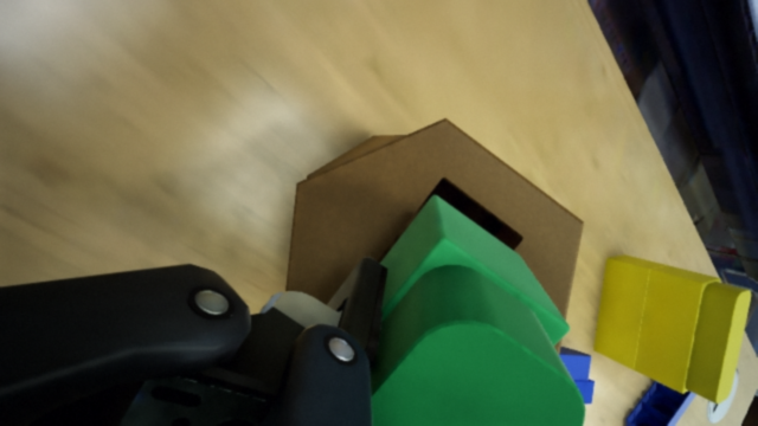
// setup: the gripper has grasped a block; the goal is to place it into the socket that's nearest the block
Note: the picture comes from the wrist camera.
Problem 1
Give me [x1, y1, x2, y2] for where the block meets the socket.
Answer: [260, 56, 630, 426]
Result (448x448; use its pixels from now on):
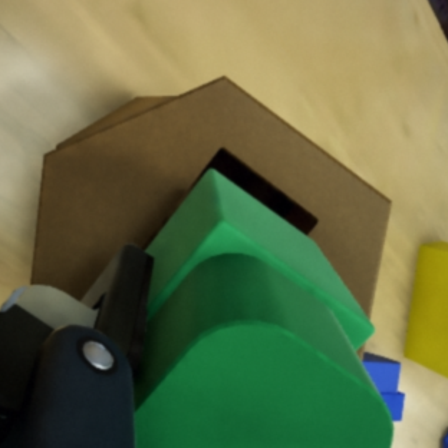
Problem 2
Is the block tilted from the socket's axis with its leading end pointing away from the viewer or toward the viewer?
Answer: Toward
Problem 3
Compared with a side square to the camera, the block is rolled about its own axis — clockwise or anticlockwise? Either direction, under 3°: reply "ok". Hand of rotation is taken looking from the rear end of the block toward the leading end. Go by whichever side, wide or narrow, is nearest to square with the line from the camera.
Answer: Clockwise
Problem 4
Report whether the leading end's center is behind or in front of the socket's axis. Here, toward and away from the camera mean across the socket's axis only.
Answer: Behind
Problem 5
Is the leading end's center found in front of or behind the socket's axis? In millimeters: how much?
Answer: Behind, 3.9 mm
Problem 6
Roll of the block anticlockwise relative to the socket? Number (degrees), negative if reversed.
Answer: 1
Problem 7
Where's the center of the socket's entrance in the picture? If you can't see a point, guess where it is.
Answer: [196, 273]
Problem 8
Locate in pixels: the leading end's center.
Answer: [183, 301]
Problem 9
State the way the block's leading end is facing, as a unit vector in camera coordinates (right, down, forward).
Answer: [0.10, -0.26, 0.96]
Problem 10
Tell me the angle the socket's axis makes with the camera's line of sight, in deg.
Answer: 15°
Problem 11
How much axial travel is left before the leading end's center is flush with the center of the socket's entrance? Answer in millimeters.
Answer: 12.7 mm
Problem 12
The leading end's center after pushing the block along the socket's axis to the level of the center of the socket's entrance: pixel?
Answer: [186, 286]
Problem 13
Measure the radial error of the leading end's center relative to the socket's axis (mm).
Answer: 4.5 mm
